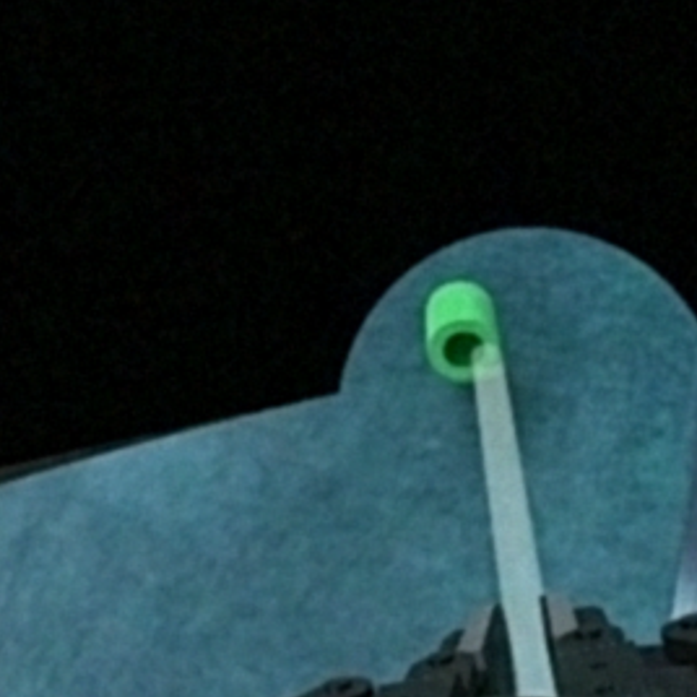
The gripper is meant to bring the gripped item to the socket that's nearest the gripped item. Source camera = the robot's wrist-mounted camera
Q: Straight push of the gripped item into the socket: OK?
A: Not yet. Shift the gripped item 8.2 mm left and 3.6 mm farther from the camera. Then push it straight in.
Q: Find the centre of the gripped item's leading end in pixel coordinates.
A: (486, 356)
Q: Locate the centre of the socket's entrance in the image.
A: (463, 349)
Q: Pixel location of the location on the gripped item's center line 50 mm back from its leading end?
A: (499, 443)
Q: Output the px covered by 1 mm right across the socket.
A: 2.6
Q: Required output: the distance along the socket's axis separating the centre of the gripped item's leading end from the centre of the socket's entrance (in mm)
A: 12.1 mm
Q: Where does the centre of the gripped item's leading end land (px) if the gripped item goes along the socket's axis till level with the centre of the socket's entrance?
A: (484, 339)
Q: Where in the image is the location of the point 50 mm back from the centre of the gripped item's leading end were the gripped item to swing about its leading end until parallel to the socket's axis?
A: (499, 442)
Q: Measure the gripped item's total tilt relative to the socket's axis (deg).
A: 0°
